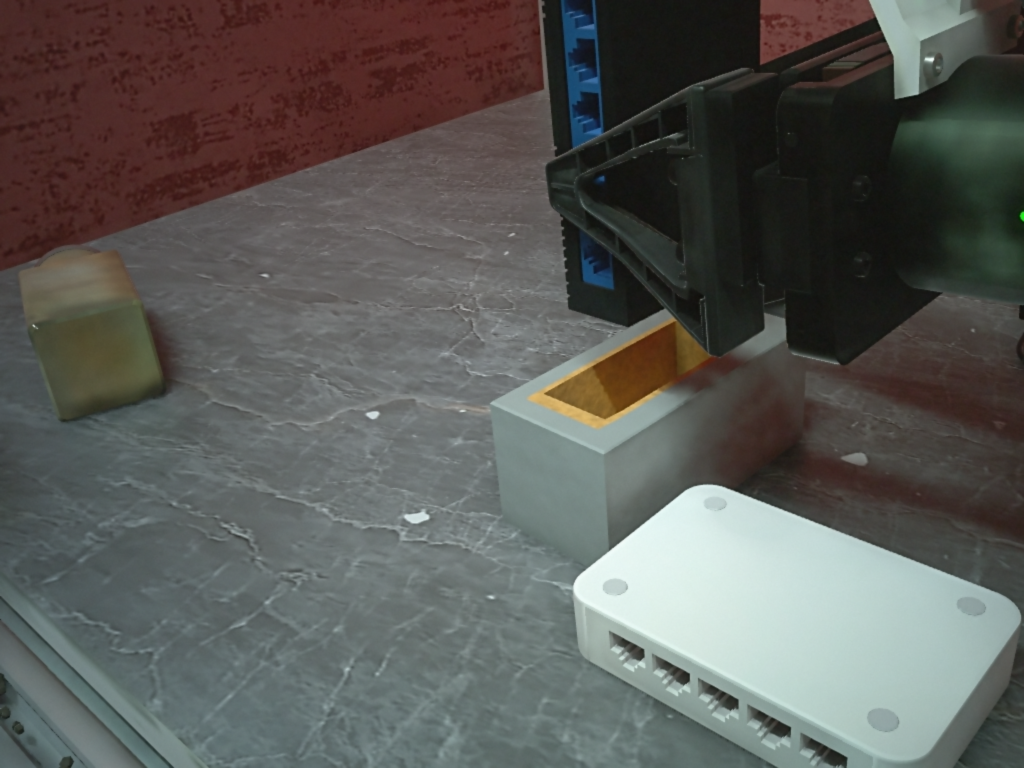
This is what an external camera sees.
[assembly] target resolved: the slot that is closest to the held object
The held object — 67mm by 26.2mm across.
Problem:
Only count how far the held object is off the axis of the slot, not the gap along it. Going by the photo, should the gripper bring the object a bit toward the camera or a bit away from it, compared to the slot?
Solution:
A bit toward the camera, 4.3 mm.

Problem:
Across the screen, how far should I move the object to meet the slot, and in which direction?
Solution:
8.2 mm to the left

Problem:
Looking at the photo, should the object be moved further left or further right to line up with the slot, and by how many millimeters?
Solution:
Further left, 8.2 mm
